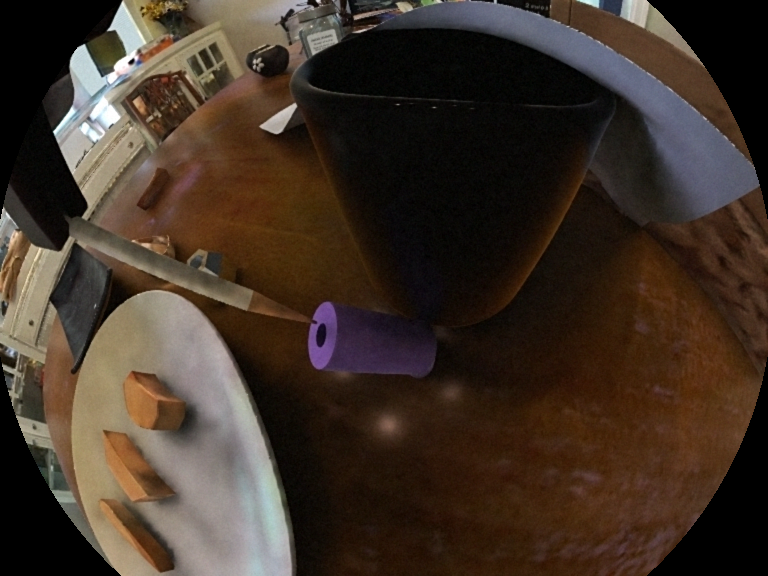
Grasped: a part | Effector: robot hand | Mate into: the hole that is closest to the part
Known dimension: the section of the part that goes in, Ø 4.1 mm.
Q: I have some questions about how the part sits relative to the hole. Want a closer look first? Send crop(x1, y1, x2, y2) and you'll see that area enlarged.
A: crop(250, 270, 370, 390)
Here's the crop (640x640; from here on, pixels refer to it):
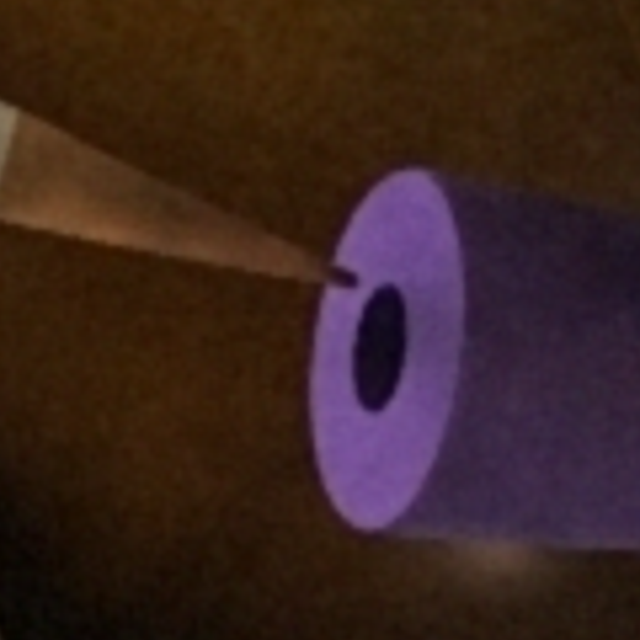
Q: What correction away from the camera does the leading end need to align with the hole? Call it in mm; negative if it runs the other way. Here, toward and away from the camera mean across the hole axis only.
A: 0
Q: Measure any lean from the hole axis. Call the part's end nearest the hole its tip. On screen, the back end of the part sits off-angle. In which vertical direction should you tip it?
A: Down
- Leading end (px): (356, 282)
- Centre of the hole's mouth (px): (379, 348)
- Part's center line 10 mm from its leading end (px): (189, 227)
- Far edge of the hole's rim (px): (354, 343)
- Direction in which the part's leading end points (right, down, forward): [0.78, 0.34, 0.53]
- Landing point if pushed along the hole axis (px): (386, 287)
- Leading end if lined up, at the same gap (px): (349, 343)
